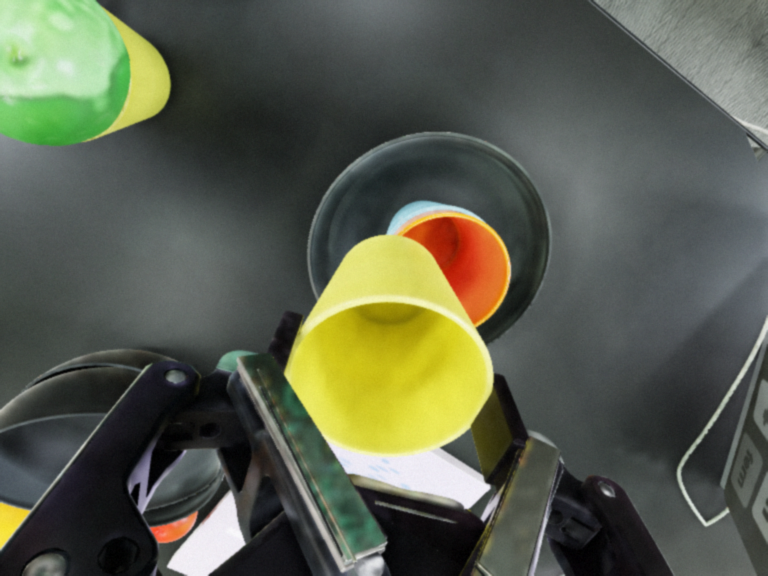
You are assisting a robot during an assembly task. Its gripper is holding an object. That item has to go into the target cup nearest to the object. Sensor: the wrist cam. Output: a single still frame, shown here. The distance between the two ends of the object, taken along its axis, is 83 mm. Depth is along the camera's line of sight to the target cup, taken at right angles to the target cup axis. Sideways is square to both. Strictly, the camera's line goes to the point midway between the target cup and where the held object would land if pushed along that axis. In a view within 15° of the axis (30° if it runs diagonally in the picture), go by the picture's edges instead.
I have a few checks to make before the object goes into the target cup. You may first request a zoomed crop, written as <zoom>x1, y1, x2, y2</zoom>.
<zoom>180, 160, 540, 520</zoom>
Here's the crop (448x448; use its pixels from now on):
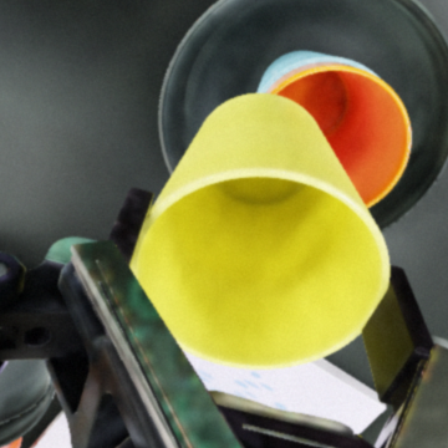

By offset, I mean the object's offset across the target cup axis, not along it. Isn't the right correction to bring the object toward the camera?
No

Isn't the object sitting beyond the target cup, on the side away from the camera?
No

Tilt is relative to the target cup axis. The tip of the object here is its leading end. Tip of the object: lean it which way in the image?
Left

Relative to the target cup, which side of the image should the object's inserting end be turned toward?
Left

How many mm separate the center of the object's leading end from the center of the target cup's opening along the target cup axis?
17.9 mm

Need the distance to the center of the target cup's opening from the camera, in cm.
25.7 cm

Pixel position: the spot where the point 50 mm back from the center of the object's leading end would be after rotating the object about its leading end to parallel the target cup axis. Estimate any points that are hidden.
[269, 200]

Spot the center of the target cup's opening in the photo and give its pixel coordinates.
[330, 147]

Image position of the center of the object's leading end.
[260, 150]

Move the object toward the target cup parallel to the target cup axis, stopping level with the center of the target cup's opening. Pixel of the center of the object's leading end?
[257, 136]

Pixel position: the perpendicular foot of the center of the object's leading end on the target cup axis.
[337, 161]

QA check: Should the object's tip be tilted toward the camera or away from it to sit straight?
The tip should be tilted 6° away from the camera.

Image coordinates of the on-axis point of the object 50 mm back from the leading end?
[259, 217]
